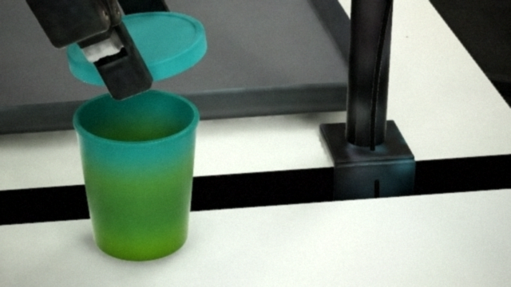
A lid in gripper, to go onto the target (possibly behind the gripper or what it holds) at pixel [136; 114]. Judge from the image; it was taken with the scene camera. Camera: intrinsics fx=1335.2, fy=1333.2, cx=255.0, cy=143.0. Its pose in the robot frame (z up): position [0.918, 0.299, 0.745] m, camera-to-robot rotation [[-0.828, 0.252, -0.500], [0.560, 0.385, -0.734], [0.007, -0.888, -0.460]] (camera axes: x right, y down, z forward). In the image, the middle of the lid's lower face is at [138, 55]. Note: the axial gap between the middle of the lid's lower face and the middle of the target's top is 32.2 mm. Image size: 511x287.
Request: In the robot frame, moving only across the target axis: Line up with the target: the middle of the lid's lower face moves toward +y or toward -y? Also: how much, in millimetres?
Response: +y, 2.5 mm
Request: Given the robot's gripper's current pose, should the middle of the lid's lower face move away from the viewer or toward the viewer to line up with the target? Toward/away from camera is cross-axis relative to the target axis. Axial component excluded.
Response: Toward
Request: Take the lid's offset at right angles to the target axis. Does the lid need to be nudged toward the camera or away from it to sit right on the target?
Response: Toward it
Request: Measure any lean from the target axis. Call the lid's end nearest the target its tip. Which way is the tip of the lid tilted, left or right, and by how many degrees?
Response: Right, 8 degrees
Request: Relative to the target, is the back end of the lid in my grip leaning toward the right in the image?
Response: No
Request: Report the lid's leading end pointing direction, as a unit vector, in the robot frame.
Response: [-0.11, 0.07, -0.99]
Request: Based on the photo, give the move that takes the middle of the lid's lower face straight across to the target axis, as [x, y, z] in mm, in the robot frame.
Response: [4.0, 2.5, 0.0]
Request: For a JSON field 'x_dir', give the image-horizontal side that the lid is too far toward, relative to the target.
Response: right
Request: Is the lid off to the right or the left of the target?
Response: It's off to the right.
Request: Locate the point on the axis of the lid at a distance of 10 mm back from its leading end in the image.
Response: [135, 38]
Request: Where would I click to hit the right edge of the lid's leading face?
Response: [207, 45]
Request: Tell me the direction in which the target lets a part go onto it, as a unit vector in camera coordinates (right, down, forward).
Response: [-0.01, 0.89, 0.46]
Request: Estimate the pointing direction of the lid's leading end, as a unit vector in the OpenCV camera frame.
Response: [0.12, 0.88, 0.46]
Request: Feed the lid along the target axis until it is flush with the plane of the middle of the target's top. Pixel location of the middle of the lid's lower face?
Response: [140, 111]
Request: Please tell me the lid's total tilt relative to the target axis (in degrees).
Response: 8 degrees
